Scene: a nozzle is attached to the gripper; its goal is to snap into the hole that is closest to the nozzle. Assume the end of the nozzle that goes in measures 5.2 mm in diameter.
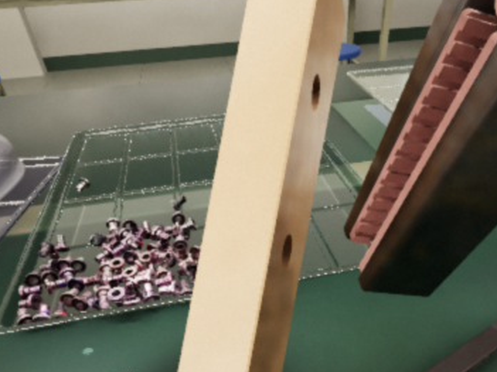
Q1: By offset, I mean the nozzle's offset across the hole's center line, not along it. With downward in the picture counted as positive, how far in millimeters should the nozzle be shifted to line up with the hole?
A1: +4.1 mm

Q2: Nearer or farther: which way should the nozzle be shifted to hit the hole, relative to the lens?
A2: Nearer

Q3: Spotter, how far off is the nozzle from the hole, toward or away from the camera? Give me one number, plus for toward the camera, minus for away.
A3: -8.1 mm
